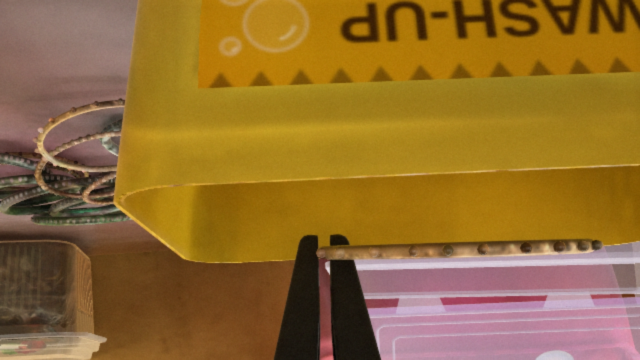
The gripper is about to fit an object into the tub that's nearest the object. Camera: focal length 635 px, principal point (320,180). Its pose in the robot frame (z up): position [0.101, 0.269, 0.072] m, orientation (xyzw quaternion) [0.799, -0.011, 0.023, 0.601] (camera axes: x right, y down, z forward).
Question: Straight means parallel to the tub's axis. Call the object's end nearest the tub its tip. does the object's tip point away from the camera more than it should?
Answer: no
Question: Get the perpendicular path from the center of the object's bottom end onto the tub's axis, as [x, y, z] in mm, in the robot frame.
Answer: [1.0, -6.9, 0.0]
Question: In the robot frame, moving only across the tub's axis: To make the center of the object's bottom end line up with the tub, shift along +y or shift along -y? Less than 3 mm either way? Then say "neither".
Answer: -y
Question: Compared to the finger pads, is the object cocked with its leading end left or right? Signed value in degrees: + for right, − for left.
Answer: 0
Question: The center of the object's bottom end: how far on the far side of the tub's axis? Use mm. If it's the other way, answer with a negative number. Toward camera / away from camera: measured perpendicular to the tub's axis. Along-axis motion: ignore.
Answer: -6.9
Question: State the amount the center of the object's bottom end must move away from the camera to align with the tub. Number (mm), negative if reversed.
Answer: 6.9
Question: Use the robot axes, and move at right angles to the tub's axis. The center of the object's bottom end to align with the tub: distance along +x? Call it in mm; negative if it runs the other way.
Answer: 1.0
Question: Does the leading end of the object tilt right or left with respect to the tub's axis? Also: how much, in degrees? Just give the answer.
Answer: Right, 3°
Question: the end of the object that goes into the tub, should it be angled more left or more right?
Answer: left
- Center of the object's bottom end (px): (450,242)
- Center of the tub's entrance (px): (445,222)
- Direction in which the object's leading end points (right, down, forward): [-0.03, -0.99, 0.11]
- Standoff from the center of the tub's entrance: 5.7 mm
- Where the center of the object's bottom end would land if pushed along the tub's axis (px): (447,215)
